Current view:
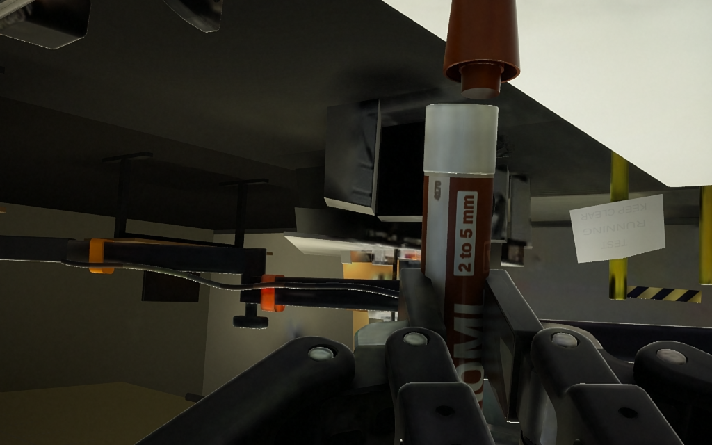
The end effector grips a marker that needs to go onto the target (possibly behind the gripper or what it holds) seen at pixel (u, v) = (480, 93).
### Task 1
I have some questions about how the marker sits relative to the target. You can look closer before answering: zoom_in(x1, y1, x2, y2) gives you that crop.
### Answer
zoom_in(420, 60, 580, 220)
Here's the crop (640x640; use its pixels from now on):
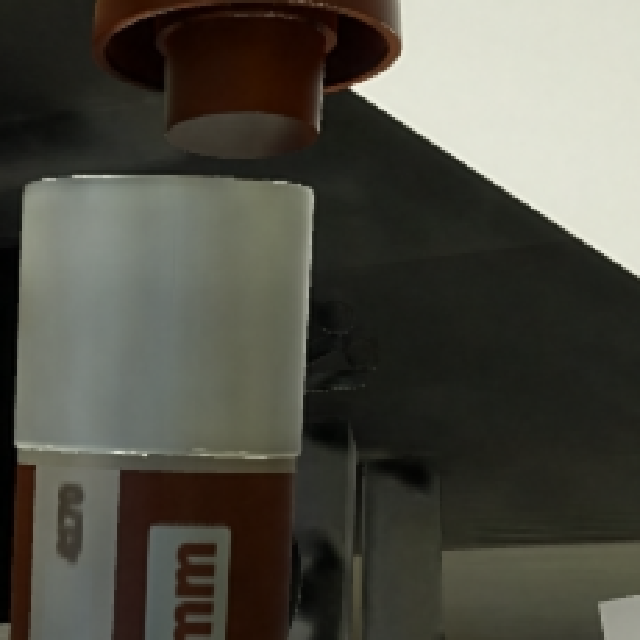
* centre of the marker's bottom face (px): [167, 186]
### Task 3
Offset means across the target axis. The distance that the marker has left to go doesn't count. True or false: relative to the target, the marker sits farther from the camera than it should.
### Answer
True
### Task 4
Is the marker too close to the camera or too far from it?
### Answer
Too far
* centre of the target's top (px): [242, 135]
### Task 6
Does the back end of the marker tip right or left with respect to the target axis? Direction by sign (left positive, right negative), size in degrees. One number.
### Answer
+1
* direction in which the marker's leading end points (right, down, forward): [0.03, -0.99, -0.11]
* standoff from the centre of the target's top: 2.1 mm
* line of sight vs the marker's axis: 86 degrees
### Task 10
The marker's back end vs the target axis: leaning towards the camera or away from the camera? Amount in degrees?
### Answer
12 degrees away
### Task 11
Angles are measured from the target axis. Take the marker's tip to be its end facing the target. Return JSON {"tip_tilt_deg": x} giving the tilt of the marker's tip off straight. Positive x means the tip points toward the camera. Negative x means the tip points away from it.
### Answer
{"tip_tilt_deg": 12}
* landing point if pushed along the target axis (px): [168, 153]
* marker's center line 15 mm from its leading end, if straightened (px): [159, 423]
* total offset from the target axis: 5.7 mm
